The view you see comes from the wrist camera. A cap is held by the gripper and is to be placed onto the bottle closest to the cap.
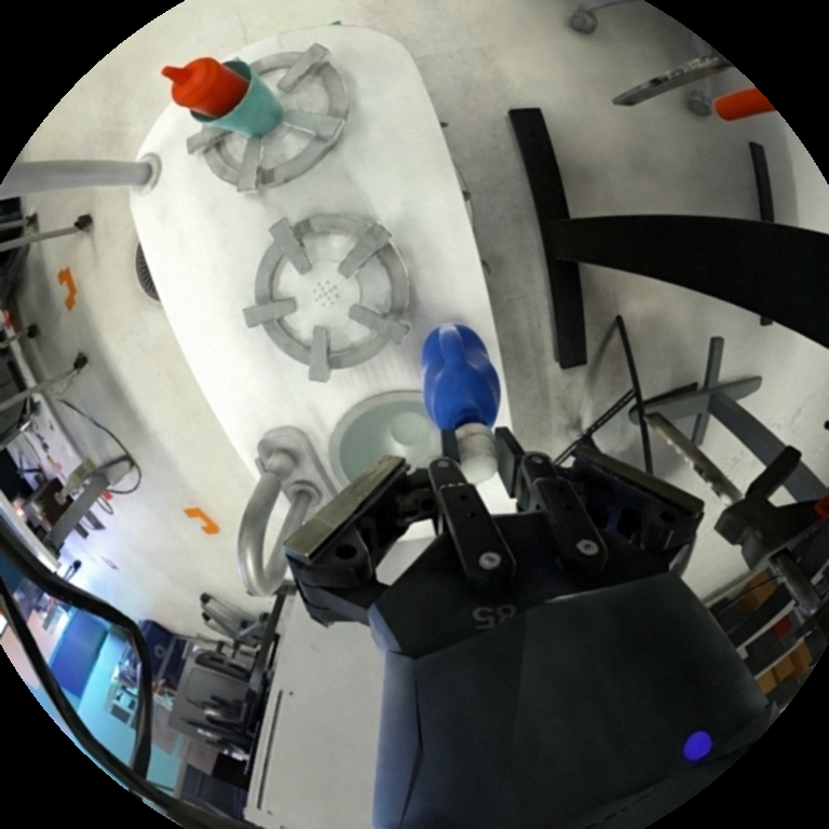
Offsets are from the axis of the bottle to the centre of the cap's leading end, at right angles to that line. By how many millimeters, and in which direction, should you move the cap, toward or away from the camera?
2.2 mm toward the camera
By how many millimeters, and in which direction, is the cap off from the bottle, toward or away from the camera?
2.2 mm away from the camera
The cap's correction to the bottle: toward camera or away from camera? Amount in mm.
Toward camera, 2.2 mm.
